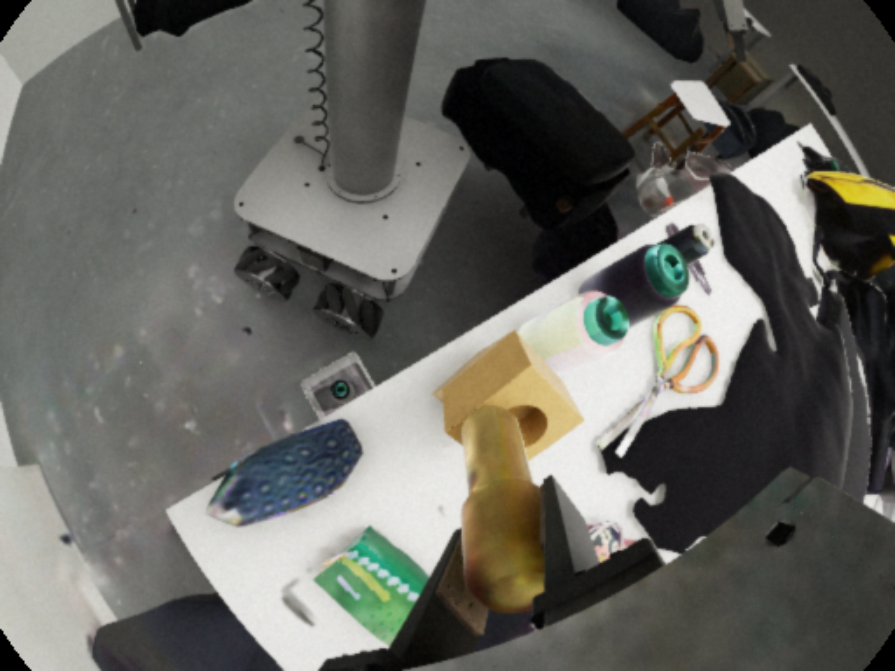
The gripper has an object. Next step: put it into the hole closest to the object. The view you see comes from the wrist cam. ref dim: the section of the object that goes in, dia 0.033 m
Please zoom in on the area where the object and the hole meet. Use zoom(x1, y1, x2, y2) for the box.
zoom(370, 360, 660, 650)
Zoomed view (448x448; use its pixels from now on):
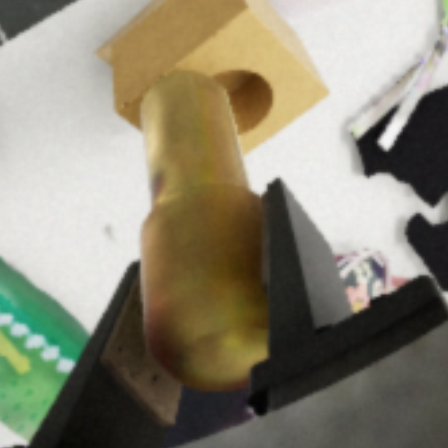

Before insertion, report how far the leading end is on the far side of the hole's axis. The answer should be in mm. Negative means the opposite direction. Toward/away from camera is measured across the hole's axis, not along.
-9.8

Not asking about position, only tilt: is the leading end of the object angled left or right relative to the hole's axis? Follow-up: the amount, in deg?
0°

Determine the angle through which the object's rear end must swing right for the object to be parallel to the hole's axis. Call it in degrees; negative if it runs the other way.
0

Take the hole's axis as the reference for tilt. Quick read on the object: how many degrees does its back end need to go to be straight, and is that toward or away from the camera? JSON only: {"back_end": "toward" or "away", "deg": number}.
{"back_end": "away", "deg": 11}

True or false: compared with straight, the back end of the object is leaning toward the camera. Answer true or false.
true

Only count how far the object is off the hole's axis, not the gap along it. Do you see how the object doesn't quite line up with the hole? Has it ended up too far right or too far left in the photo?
It's ended up too far left.

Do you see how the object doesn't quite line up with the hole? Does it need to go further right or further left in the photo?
It needs to go further right.

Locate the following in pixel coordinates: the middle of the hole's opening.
(230, 105)

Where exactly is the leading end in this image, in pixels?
(184, 107)

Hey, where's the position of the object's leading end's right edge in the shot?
(226, 96)

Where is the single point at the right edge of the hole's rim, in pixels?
(273, 93)

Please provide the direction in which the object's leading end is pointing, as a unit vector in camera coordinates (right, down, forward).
[0.02, -0.25, 0.97]

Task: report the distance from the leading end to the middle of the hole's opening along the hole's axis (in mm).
5.5 mm

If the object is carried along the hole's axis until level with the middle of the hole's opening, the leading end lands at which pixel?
(182, 98)

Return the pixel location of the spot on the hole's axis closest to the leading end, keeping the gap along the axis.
(233, 114)
